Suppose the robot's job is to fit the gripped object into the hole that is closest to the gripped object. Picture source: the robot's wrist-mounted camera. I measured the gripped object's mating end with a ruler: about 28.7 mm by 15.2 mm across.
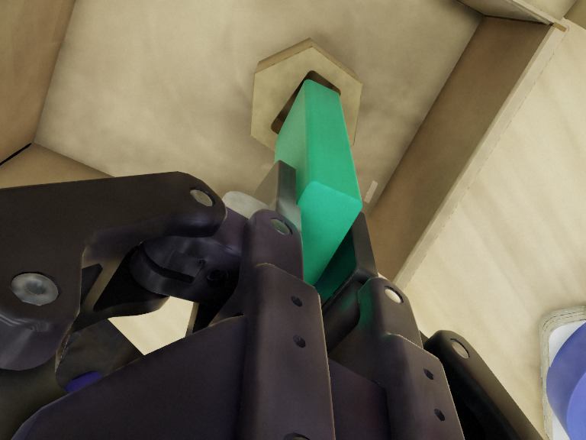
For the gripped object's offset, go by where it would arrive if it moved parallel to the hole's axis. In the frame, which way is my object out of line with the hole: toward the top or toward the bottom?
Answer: bottom
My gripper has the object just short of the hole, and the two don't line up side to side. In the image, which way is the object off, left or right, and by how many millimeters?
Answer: Right, 0.7 mm
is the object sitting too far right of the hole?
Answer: yes
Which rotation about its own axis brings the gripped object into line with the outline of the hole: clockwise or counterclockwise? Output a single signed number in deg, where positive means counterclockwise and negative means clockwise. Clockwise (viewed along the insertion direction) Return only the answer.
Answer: -10
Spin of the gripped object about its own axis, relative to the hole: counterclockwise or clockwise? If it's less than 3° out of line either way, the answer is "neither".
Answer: Counterclockwise
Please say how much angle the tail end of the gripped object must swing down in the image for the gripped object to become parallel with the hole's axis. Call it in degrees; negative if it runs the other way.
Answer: -6
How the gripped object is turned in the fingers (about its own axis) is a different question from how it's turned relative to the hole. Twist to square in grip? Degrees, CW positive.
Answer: +10°
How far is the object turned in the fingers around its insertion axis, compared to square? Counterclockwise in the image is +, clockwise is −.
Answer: 10°
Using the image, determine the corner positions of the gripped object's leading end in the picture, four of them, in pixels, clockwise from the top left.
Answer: (305, 77), (341, 94), (308, 156), (274, 141)
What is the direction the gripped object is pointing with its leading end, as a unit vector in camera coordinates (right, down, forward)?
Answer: [0.01, -0.50, 0.87]
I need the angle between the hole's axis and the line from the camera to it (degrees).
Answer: 12°
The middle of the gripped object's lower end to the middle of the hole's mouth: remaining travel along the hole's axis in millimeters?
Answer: Can't tell exactly from nearly end-on: probably 0 to 12 mm. A look from the side would help.
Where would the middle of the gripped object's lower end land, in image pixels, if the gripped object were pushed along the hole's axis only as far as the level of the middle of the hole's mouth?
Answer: (306, 114)
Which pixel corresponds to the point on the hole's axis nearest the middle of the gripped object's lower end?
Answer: (305, 113)
